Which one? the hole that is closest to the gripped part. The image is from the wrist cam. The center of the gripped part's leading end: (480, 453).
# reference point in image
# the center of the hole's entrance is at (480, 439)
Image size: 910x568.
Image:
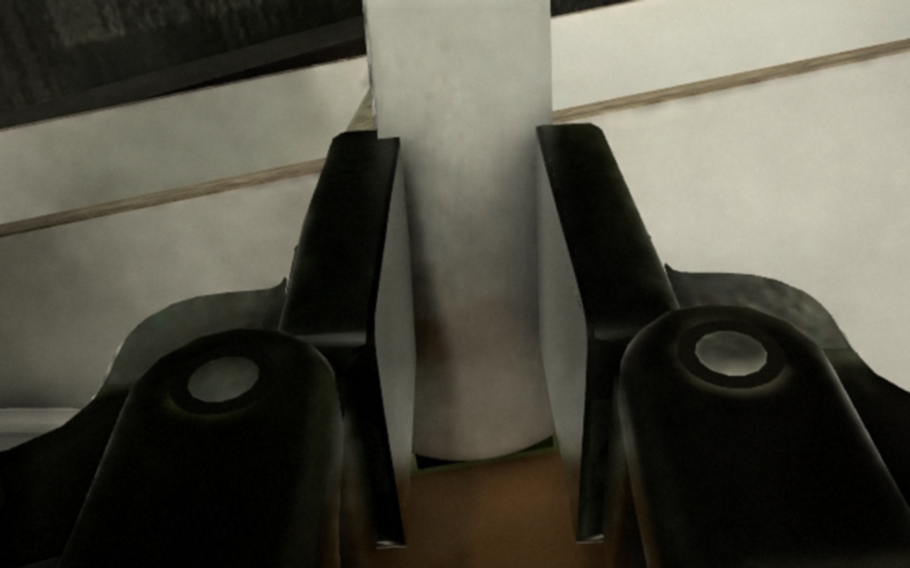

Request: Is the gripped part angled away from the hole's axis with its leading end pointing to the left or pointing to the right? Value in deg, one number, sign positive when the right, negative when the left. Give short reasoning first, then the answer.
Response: Leading end at (480, 453)
30 mm back along its center line: (466, 201)
If it were straight, that would be at (433, 206)
The difference has a component of 34.0 px to the right
At about 9.58 px/mm, that's 34.0 / 9.58 = 3.5 mm
Its tail end leans asin(3.5 / 30) = 7° that way, so its leading end points to the left
=> -7
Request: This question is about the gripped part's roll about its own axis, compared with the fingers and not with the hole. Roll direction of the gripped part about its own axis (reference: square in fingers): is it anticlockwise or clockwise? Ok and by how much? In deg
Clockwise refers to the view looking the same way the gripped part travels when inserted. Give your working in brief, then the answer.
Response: Across its leading end, its midline runs from (450, 457) to (510, 449)
Square in the fingers, that would run from (449, 455) to (511, 452)
So it's rolled about 8° anticlockwise
=> Anticlockwise, 8°
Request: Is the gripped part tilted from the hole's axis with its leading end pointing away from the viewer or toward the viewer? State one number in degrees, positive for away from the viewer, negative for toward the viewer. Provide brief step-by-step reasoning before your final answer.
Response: If it were straight, the gripped part would be seen about 60° from end-on
It's seen about 61° from end-on
Its tail end leans 61 - 60 = 1° away from the viewer, so its leading end points toward the viewer
=> -1
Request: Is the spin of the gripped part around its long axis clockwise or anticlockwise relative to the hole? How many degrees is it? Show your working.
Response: Across its leading end, its midline runs from (450, 457) to (510, 449)
Matched to the hole, that would run from (449, 455) to (511, 451)
So it's rolled about 7° anticlockwise
=> Anticlockwise, 7°
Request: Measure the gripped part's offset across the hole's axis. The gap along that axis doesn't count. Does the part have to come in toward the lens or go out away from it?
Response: out
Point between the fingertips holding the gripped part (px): (470, 213)
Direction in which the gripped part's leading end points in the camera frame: [0.04, 0.93, 0.35]
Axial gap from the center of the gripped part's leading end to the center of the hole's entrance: 2.1 mm
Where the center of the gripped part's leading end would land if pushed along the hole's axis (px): (483, 469)
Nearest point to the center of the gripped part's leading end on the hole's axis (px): (477, 424)
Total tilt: 7°
